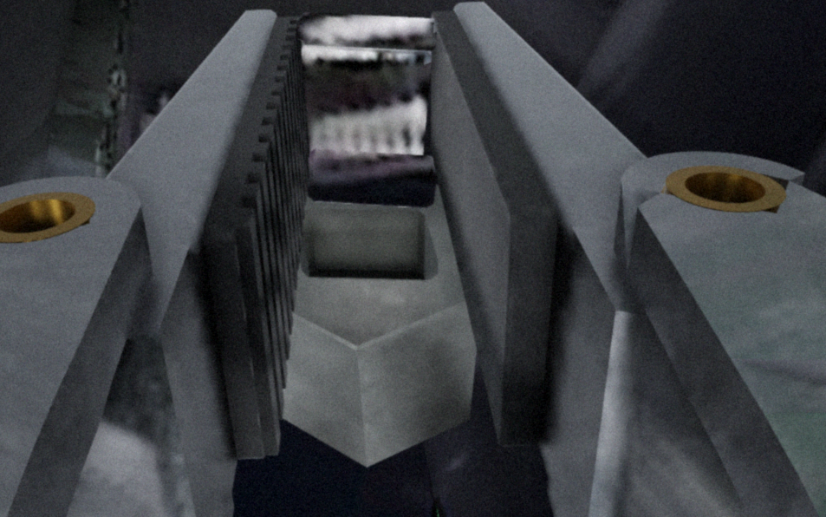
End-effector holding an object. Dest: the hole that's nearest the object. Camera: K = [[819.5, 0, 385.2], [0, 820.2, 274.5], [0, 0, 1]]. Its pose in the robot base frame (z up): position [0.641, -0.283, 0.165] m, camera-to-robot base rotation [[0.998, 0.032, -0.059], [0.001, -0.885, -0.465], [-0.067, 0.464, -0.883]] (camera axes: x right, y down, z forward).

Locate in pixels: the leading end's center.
[367, 186]
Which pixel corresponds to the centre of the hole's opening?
[366, 242]
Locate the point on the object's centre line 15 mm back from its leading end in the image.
[370, 101]
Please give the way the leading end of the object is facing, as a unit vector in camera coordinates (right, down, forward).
[-0.04, 0.69, 0.72]
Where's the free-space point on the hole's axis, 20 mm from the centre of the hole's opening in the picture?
[361, 145]
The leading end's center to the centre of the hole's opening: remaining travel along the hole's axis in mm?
12.3 mm
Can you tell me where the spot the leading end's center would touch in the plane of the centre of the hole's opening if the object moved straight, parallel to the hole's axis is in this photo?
[370, 243]
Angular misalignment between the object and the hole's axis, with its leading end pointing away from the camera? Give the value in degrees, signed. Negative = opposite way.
-2
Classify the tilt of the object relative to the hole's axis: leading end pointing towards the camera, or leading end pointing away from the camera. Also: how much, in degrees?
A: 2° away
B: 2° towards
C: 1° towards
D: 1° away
B
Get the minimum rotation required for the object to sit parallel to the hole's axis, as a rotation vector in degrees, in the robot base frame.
[2, -1, 3]
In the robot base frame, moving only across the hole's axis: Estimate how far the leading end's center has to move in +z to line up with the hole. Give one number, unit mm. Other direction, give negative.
-0.1
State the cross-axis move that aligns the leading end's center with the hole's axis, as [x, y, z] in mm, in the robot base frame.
[-0.6, 0.0, -0.1]
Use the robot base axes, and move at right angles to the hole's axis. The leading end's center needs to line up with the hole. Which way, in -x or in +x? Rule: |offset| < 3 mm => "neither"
neither
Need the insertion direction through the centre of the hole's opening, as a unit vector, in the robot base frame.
[0.00, -0.93, -0.36]
